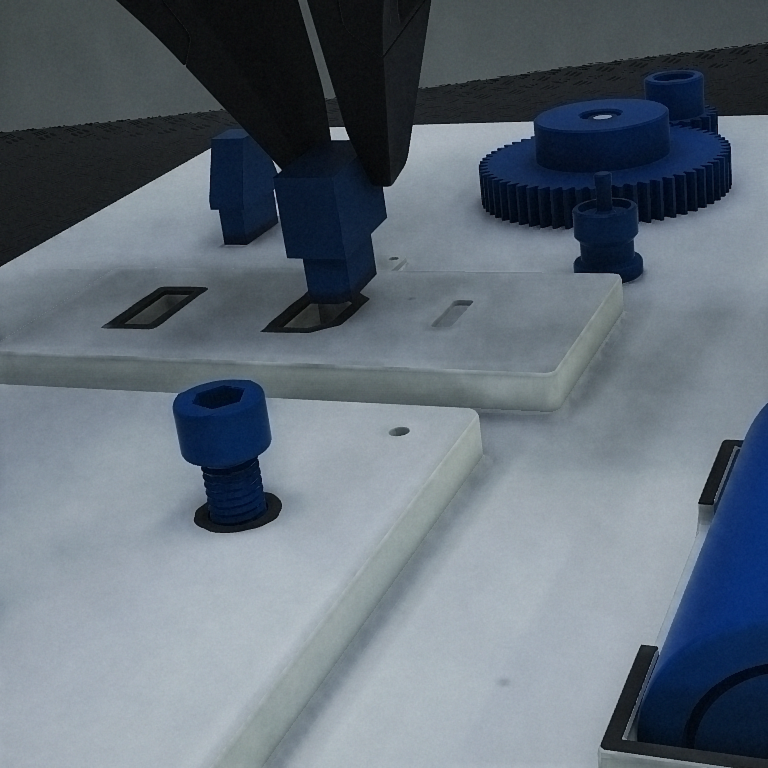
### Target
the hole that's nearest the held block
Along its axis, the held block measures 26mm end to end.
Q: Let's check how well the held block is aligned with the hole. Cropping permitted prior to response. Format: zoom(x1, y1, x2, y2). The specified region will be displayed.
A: zoom(200, 90, 500, 390)
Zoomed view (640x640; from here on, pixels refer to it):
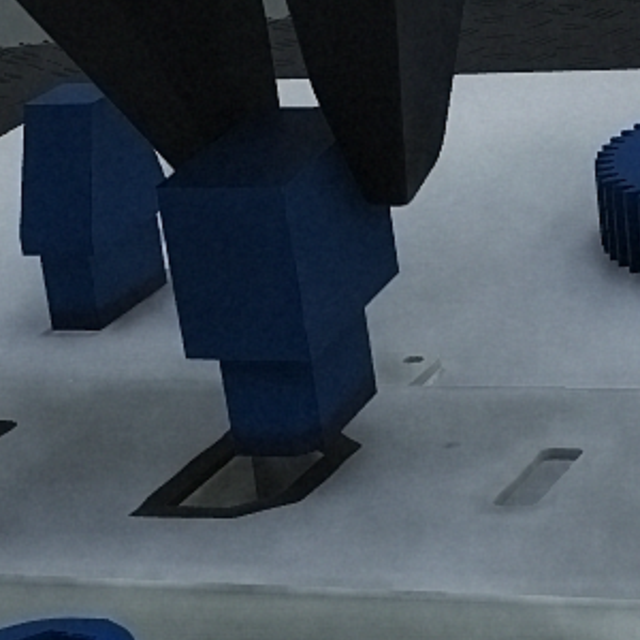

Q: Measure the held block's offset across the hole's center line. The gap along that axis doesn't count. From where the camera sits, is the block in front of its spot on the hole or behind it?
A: in front

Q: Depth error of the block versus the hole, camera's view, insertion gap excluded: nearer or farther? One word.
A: nearer

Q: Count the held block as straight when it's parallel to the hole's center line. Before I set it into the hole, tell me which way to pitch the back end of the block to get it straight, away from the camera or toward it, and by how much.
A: Away from the camera by 4°

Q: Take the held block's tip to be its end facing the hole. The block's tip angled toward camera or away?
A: away
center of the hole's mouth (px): (255, 470)
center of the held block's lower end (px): (311, 418)
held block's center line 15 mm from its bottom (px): (286, 263)
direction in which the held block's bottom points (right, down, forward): [0.13, 0.89, 0.44]
